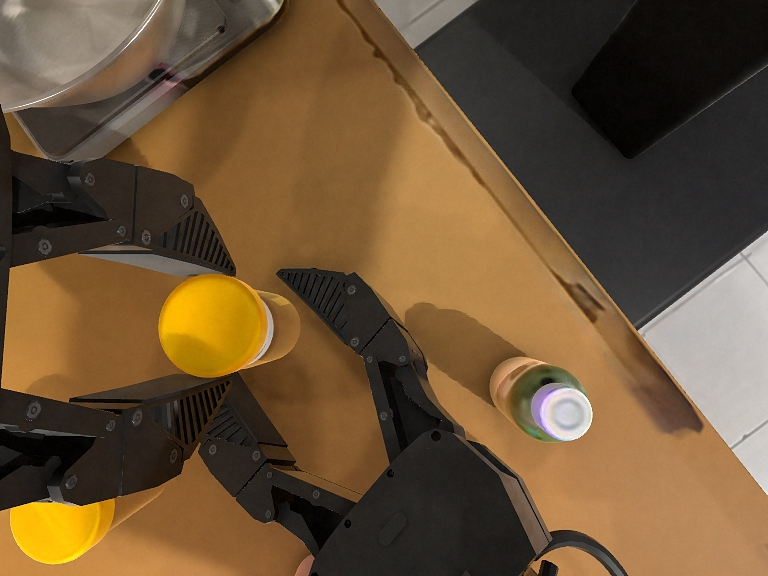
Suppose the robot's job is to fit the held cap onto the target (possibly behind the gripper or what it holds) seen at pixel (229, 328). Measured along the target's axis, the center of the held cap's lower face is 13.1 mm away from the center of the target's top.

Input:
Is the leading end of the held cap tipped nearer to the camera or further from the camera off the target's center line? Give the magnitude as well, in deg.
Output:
Further, 2°
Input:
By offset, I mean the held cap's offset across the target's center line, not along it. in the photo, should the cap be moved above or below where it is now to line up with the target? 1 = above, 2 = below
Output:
2
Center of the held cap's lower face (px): (219, 325)
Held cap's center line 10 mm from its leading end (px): (210, 325)
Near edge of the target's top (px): (269, 327)
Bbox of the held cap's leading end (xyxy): [170, 276, 268, 375]
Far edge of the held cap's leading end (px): (170, 326)
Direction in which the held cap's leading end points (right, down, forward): [0.01, 0.09, 1.00]
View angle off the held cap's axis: 21°
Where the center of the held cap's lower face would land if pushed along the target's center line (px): (230, 324)
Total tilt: 2°
